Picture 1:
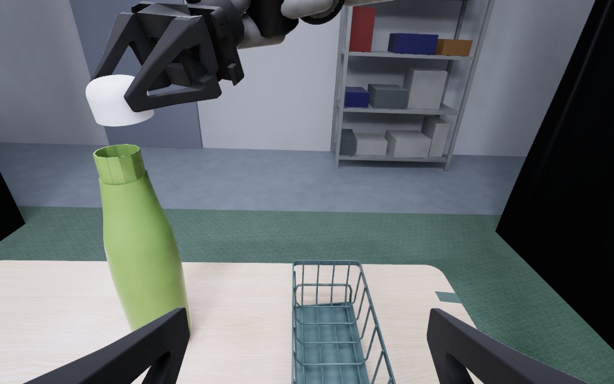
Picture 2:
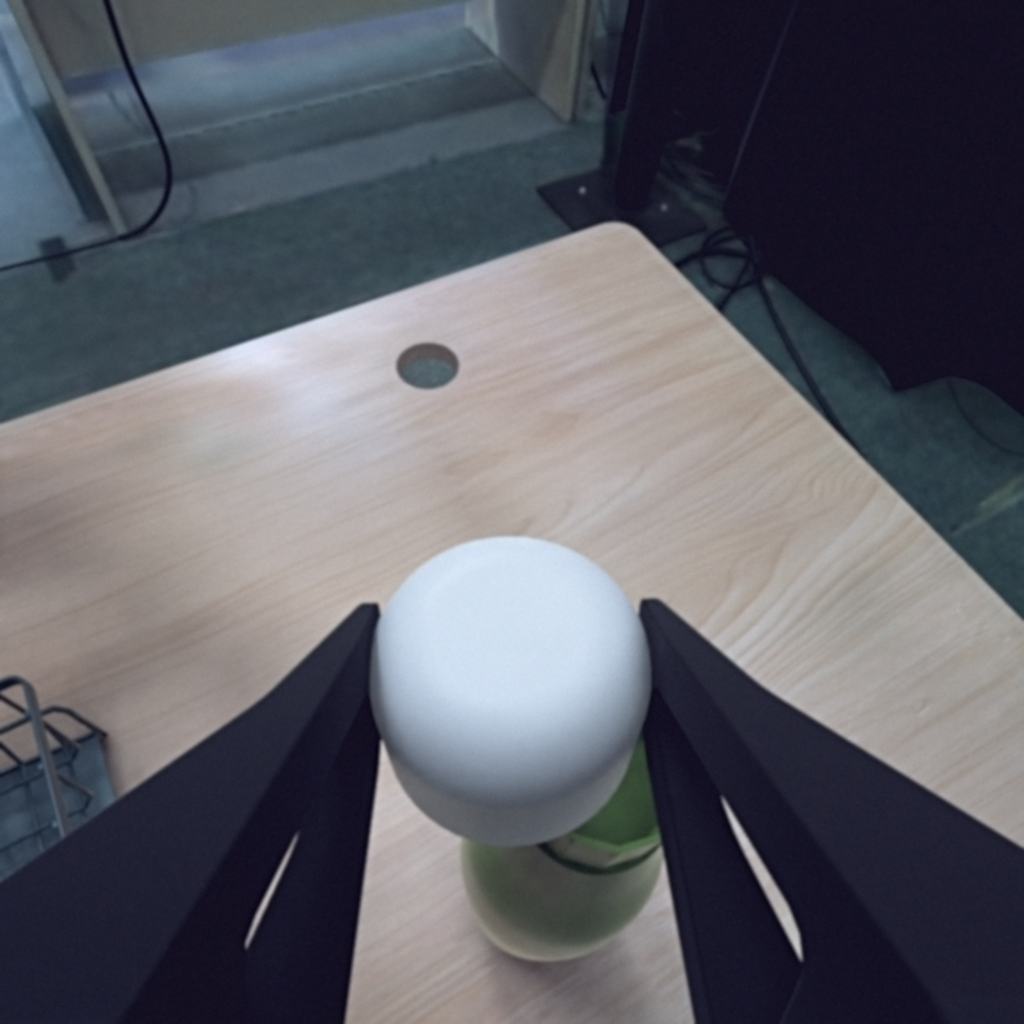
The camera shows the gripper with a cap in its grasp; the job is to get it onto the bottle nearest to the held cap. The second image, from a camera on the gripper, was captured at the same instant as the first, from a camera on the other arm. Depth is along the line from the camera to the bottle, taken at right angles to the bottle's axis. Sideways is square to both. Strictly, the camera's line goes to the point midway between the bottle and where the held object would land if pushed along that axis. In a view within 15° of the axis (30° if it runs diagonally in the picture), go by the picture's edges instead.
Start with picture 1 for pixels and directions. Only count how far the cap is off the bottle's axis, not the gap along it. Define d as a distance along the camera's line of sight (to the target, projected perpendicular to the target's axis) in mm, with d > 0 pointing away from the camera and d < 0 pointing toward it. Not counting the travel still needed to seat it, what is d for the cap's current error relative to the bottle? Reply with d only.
-20.1

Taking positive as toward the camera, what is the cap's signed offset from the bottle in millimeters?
+20.1 mm

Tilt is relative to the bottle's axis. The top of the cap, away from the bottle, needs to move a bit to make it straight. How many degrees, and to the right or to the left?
5° to the right

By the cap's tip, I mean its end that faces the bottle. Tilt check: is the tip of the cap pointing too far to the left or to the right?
right

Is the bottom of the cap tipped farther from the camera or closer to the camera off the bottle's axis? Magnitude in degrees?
Farther, 5°

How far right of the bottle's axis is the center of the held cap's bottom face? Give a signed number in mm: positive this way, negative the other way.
12.9
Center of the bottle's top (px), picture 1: (117, 150)
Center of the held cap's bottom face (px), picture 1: (125, 116)
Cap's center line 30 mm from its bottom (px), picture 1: (113, 79)
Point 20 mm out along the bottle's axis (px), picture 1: (111, 129)
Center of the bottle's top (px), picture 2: (611, 758)
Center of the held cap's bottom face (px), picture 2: (509, 714)
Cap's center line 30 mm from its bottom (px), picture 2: (512, 627)
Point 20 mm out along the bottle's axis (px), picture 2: (628, 733)
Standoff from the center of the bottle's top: 34.8 mm
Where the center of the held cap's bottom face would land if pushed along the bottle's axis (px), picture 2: (501, 762)
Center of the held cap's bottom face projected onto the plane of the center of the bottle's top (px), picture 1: (135, 155)
